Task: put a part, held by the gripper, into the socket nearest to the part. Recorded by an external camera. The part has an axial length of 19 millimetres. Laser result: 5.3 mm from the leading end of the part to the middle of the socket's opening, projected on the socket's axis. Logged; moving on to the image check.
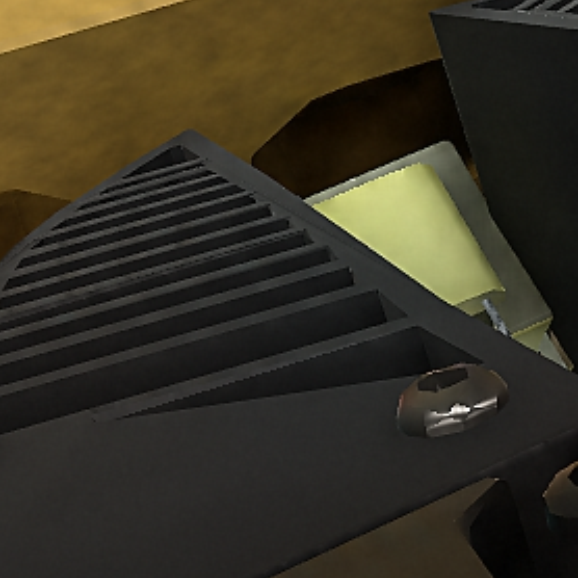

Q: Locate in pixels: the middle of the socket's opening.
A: (391, 146)

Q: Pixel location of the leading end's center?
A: (330, 206)

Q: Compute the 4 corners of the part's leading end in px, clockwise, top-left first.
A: (212, 234), (449, 134), (439, 180), (212, 277)

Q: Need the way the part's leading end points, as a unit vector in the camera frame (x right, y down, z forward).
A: [-0.43, -0.80, 0.42]

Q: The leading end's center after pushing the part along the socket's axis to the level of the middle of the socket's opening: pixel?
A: (304, 148)

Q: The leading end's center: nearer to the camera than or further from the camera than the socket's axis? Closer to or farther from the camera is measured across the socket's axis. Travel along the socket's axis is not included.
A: Nearer

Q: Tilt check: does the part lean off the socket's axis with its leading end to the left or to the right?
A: Left

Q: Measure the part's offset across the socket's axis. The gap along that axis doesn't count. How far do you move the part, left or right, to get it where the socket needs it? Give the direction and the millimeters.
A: 6 mm right

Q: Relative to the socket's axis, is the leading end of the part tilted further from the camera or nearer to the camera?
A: Nearer

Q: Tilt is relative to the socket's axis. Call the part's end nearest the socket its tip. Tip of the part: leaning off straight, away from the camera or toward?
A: Toward

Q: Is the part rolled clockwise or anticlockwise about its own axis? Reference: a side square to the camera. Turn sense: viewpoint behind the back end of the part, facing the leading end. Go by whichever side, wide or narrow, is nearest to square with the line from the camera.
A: Clockwise

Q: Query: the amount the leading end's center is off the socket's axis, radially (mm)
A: 7
